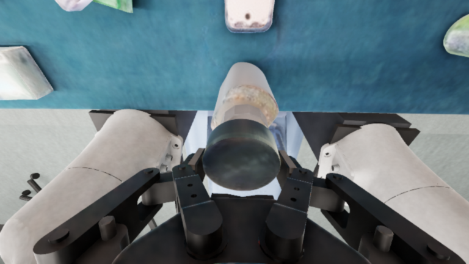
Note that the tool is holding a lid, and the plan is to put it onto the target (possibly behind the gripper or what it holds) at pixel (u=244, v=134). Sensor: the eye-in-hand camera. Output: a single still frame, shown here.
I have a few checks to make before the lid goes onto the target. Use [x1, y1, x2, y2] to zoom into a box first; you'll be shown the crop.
[190, 60, 330, 200]
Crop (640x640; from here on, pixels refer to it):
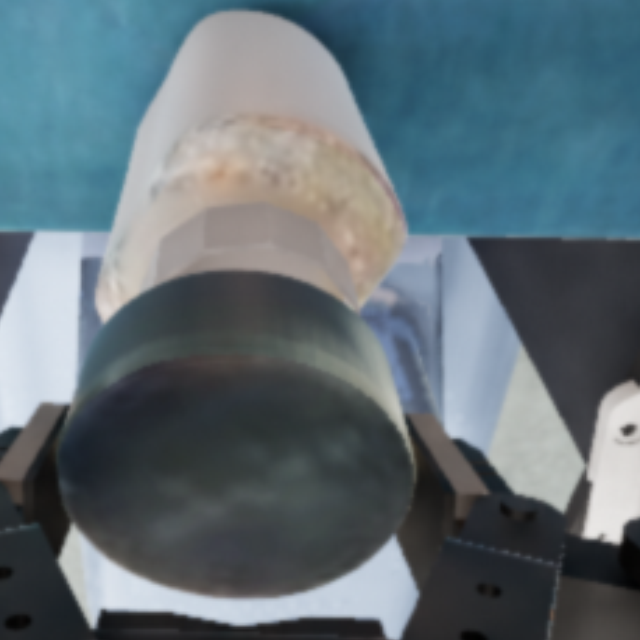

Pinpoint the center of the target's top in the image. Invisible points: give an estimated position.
[248, 342]

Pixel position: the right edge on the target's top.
[363, 338]

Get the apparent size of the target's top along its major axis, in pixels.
225

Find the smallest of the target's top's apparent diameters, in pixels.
183

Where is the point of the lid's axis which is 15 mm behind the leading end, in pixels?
[234, 455]

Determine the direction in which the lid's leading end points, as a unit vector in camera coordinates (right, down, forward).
[0.04, -0.58, 0.81]

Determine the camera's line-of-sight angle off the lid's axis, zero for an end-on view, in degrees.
41

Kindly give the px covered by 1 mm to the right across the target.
4.2

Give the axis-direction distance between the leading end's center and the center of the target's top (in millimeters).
35.5

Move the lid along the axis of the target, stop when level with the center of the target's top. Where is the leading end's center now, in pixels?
[233, 302]

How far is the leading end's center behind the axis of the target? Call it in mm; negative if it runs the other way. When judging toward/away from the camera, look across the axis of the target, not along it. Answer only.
-11.8

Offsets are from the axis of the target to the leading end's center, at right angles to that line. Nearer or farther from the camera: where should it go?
farther

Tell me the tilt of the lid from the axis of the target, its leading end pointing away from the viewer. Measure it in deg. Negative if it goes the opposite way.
-1
